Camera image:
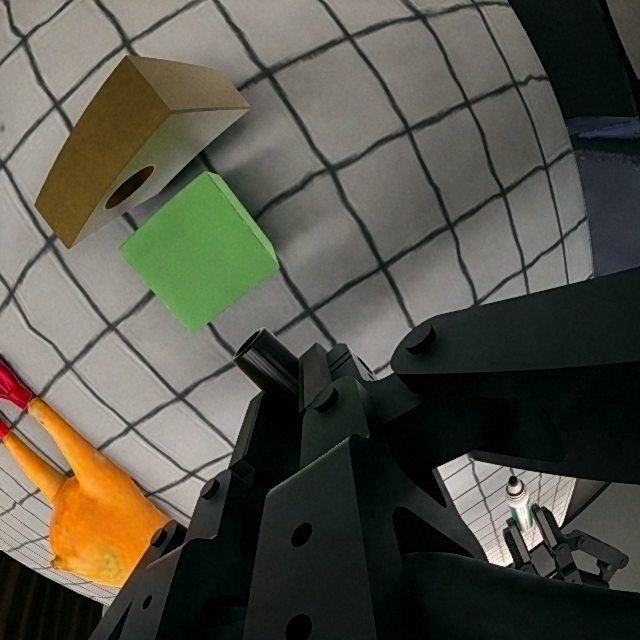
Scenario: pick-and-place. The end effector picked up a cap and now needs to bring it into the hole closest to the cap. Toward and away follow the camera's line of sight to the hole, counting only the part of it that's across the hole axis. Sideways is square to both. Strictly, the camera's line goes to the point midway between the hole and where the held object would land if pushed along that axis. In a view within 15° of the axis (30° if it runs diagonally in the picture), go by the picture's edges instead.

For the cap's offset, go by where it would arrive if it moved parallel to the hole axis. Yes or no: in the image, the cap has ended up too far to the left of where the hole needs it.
Yes
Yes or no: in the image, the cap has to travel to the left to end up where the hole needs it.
No
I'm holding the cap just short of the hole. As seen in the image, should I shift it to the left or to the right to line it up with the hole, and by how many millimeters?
To the right, 4 mm
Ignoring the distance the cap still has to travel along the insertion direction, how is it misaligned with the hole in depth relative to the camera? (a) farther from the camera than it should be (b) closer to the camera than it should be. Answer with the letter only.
b
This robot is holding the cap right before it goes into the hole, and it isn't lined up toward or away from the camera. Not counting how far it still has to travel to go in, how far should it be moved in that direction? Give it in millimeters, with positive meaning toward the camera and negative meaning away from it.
-5 mm
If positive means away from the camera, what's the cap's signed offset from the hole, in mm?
-5 mm
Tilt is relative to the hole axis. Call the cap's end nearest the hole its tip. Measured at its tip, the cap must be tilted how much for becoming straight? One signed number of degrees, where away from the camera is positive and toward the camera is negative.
-14°
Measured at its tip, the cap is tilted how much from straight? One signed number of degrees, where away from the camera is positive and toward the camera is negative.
+14°
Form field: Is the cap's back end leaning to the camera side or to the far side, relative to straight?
The back end leans 14° to the camera side.
